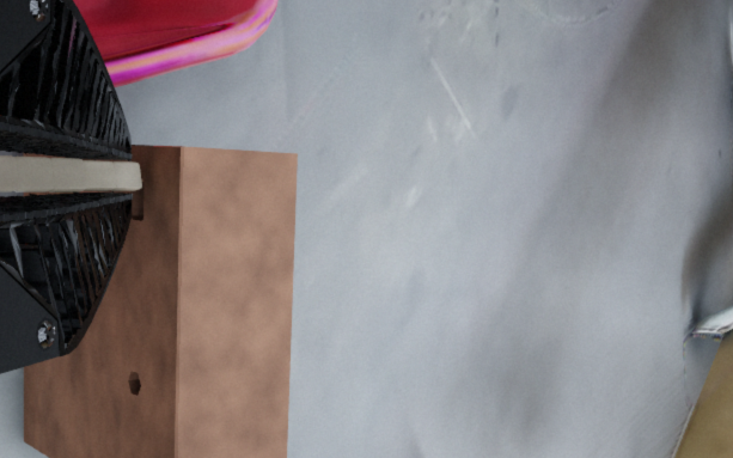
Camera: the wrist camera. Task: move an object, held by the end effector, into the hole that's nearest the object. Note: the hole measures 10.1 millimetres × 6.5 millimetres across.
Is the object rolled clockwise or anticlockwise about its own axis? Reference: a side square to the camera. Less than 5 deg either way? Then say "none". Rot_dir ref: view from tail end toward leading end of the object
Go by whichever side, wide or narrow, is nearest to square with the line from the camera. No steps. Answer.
Anticlockwise
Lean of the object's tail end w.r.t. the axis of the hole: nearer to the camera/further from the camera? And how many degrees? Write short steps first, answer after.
Leading end at [137, 176]
30 mm back along its center line: [9, 174]
If it were straight, that would be at [5, 172]
The difference has a component of 4.0 px nearer to the camera
At about 1.82 px/mm, that's 4.0 / 1.82 = 2.2 mm
Its tail end leans asin(2.2 / 30) = 4° that way, so its leading end points further from the camera
=> 4 deg nearer
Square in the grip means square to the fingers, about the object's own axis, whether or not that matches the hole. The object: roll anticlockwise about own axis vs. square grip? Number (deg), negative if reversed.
+12
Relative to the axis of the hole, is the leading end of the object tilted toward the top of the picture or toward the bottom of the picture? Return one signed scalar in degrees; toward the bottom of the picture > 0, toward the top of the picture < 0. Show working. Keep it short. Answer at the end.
Leading end at [137, 176]
30 mm back along its center line: [9, 174]
If it were straight, that would be at [5, 172]
The difference has a component of 1.8 px toward the bottom of the picture
At about 4.79 px/mm, that's 1.8 / 4.79 = 0.4 mm
Its tail end leans asin(0.4 / 30) = 1° that way, so its leading end points toward the top of the picture
=> -1
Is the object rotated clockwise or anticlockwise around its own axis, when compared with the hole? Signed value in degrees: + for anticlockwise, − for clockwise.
+14
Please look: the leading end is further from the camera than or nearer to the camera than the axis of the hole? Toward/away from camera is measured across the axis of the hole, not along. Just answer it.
Nearer
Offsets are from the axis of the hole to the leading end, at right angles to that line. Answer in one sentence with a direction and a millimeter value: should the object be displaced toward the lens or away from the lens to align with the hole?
It should be displaced 2.8 mm away from the lens.
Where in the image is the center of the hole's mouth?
[137, 199]
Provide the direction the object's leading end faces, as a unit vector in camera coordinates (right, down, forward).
[0.65, -0.06, 0.76]
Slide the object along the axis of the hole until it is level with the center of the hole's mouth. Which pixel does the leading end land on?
[142, 177]
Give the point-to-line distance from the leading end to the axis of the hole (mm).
6.0
